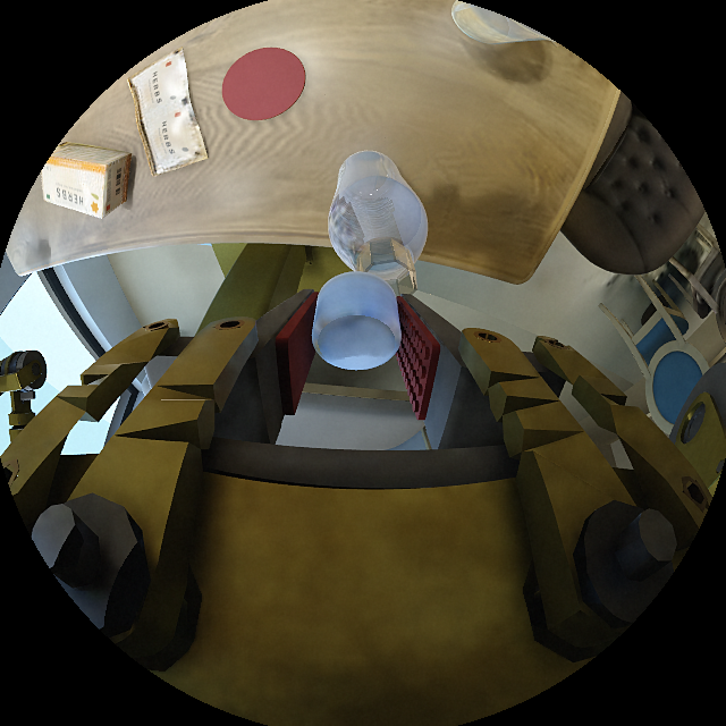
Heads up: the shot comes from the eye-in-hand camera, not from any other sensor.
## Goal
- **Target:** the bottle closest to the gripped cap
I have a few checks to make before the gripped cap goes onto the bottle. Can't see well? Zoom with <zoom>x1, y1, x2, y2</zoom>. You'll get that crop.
<zoom>220, 160, 450, 390</zoom>
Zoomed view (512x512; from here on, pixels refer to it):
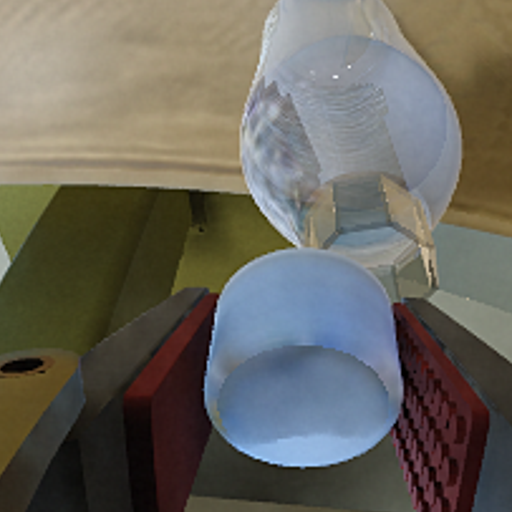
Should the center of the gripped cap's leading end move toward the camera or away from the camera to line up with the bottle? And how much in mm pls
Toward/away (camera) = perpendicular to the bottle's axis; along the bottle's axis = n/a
1.0 mm toward
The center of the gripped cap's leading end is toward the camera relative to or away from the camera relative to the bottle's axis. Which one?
Away
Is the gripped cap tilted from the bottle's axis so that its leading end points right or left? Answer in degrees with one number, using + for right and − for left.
0
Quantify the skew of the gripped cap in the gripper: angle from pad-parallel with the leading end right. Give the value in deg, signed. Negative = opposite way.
-1
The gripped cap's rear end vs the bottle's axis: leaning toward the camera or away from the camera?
Toward
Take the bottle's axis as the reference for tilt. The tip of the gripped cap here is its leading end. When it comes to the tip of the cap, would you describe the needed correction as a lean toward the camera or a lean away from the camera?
Toward
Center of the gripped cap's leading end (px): [304, 320]
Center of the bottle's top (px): [373, 277]
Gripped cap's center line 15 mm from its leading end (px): [303, 377]
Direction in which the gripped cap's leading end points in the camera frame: [-0.01, -0.77, 0.64]
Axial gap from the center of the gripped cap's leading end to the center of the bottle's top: 10.2 mm
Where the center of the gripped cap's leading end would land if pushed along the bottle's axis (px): [304, 286]
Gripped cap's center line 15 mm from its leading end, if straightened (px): [304, 381]
